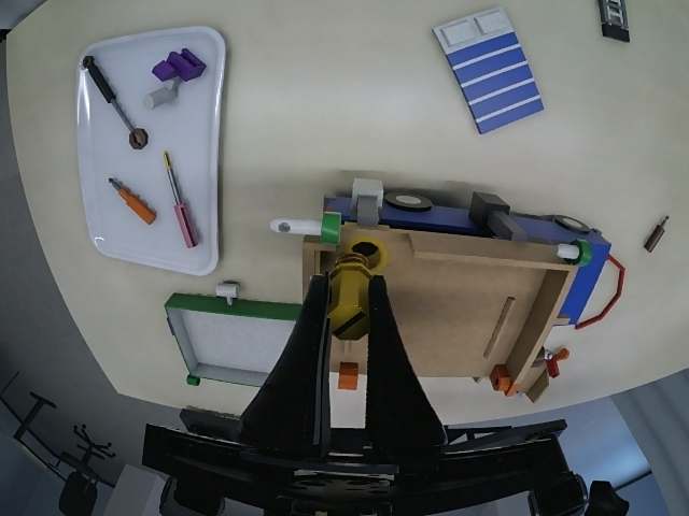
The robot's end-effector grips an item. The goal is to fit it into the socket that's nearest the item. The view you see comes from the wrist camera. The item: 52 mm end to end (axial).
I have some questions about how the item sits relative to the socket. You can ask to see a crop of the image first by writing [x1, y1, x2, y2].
[280, 190, 430, 340]
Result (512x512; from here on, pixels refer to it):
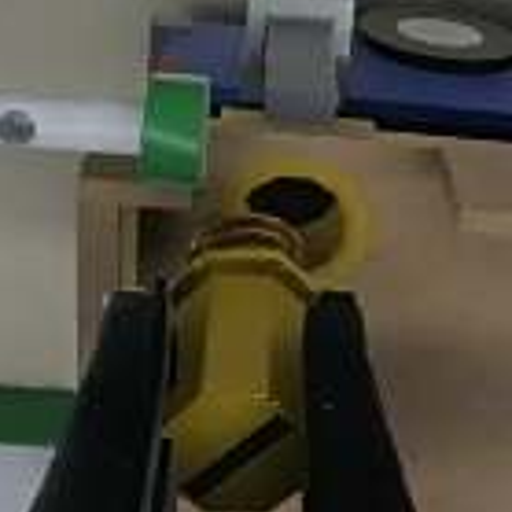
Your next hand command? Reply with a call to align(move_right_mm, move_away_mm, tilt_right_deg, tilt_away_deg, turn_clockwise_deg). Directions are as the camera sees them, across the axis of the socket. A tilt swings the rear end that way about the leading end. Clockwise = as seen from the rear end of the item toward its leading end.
align(7.2, 3.9, 0, 0, 0)
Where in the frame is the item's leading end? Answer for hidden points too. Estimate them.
(247, 249)
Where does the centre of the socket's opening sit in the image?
(290, 229)
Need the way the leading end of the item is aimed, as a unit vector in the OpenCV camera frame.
[0.05, -0.47, 0.88]
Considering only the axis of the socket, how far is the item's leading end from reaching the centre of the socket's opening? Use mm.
14.6 mm
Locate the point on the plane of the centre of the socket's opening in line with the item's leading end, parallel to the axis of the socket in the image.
(249, 208)
